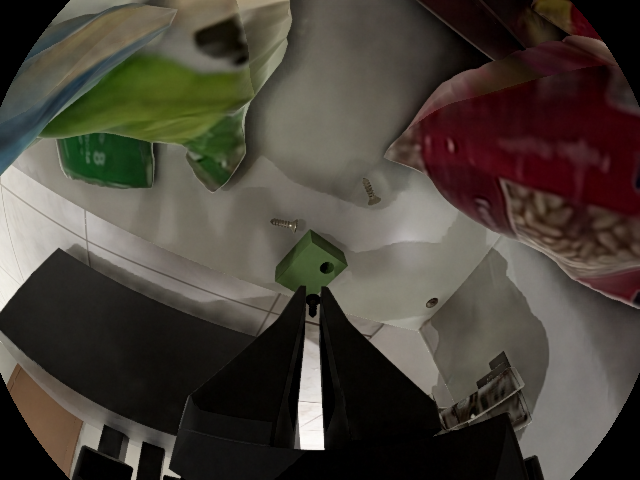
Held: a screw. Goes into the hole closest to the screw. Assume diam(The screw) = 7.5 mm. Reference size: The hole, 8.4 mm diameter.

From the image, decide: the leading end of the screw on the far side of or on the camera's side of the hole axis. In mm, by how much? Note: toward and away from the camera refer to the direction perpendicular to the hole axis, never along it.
2 mm to the camera's side

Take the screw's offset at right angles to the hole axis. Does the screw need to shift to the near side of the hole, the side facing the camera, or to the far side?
far

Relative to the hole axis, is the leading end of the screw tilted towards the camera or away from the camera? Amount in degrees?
5° away

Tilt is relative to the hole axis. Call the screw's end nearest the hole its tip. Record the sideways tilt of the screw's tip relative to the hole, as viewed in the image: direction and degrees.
Right, 5°

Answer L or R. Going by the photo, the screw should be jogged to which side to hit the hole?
R

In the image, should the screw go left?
No
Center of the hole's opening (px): (327,268)
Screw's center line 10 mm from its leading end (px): (312,313)
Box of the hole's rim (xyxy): [319, 262, 334, 273]
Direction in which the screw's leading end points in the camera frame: [0.00, -0.45, 0.89]
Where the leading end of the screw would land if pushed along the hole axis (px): (309,268)
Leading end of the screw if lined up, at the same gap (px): (333,298)
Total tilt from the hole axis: 7°
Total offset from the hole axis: 10 mm
